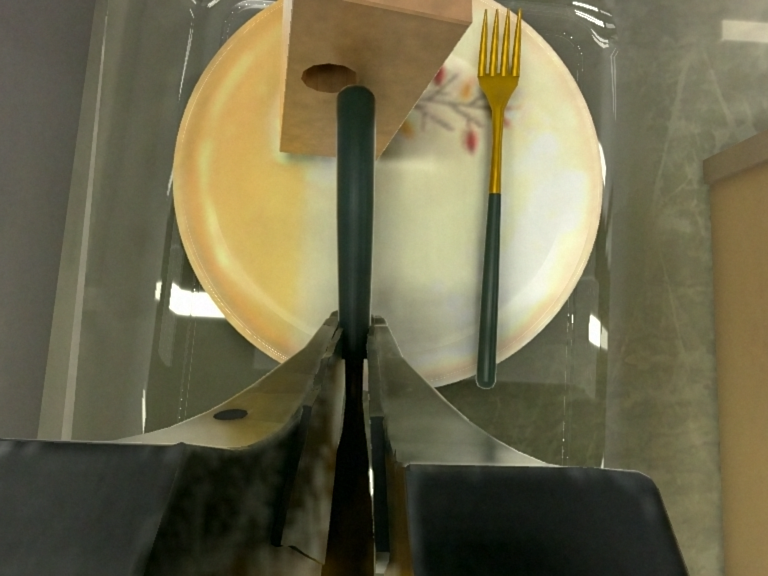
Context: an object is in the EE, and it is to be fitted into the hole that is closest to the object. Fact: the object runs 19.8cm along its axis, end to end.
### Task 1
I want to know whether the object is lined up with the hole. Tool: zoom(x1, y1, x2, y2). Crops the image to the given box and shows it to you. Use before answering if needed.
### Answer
zoom(230, 40, 420, 230)
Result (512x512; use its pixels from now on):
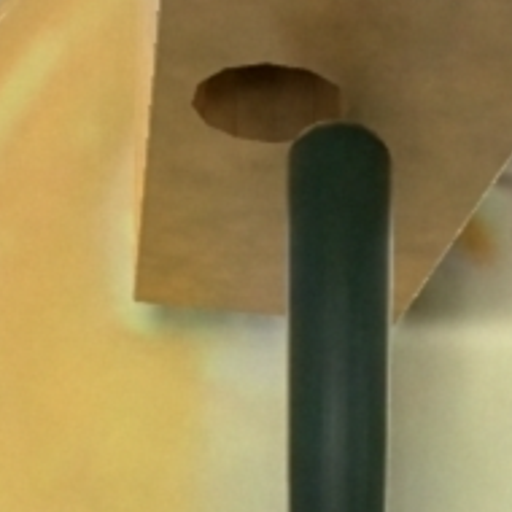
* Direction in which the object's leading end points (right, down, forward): [0.00, -0.99, 0.14]
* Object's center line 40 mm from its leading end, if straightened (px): (342, 447)
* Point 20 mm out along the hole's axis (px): (270, 262)

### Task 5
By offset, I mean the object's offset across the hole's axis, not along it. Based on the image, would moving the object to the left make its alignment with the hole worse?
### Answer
No

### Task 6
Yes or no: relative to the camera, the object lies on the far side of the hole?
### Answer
Yes

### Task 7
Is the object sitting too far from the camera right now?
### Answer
Yes
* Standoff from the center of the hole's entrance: 2.3 mm

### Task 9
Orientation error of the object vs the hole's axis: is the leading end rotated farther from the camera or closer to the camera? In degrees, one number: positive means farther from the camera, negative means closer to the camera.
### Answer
3

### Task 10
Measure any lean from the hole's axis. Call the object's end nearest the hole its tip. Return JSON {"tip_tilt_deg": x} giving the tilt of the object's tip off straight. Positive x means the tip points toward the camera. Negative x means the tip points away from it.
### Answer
{"tip_tilt_deg": -3}
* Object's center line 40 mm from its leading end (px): (337, 441)
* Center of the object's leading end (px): (340, 133)
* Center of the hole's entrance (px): (270, 105)
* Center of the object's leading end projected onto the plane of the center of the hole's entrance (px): (339, 116)
